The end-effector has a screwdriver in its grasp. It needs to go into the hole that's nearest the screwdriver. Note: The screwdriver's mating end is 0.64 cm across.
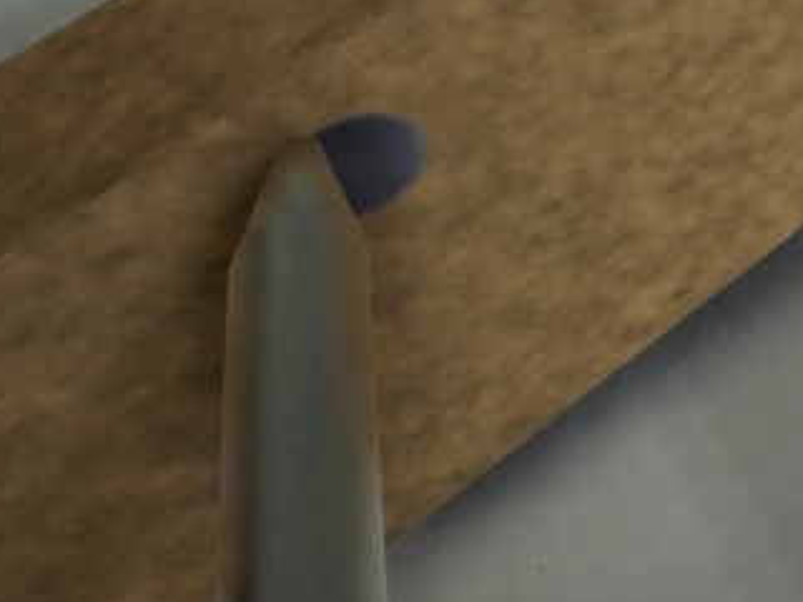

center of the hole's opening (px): (354, 168)
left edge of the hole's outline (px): (285, 193)
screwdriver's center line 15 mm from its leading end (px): (302, 378)
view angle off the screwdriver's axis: 47.9°
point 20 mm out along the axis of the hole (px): (432, 422)
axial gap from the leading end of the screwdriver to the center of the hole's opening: 1.2 mm
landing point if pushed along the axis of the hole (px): (295, 134)
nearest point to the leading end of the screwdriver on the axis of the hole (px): (358, 181)
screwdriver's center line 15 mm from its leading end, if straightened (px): (349, 337)
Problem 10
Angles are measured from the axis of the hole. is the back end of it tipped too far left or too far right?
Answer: left
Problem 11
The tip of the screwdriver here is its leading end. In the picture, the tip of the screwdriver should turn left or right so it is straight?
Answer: left
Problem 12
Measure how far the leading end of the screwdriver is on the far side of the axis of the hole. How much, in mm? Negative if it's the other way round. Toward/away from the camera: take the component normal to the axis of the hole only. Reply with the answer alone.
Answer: -4.0
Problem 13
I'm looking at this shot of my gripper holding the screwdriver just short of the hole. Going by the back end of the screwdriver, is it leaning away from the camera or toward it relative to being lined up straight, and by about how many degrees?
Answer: Away from the camera, 6.6°
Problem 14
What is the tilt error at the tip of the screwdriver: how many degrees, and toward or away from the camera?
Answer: 6.6° toward the camera
